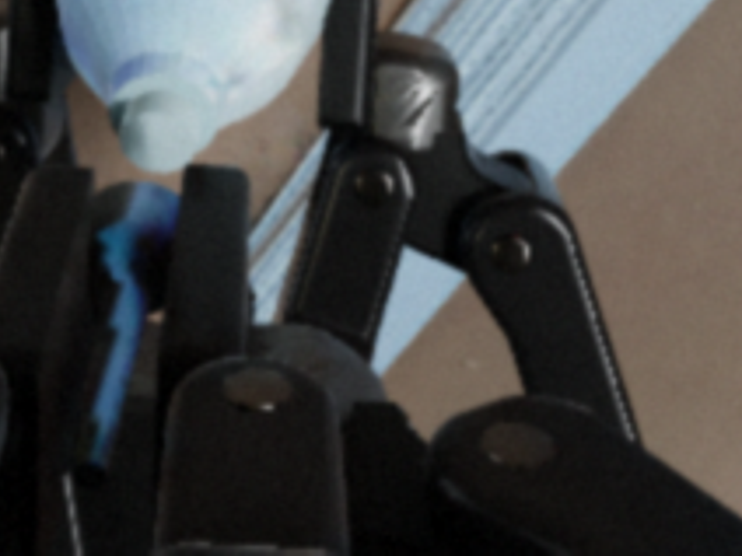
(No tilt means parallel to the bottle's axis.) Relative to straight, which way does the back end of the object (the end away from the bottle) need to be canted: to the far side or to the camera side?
Far side

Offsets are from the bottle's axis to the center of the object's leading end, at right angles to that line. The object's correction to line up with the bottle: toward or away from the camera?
Away
